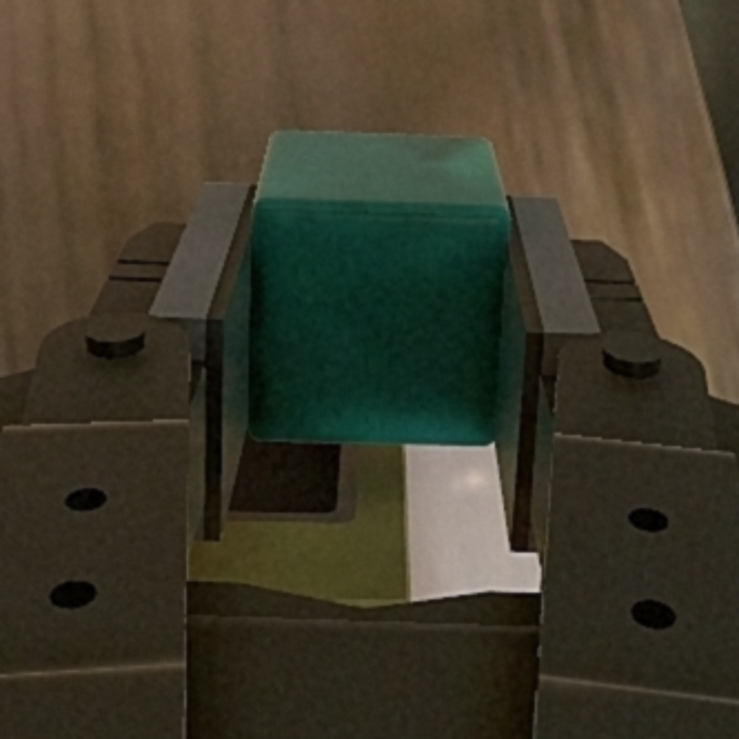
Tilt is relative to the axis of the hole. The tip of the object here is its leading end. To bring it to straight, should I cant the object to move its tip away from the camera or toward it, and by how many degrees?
Tip toward the camera, 6°
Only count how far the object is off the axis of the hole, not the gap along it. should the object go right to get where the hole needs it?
no
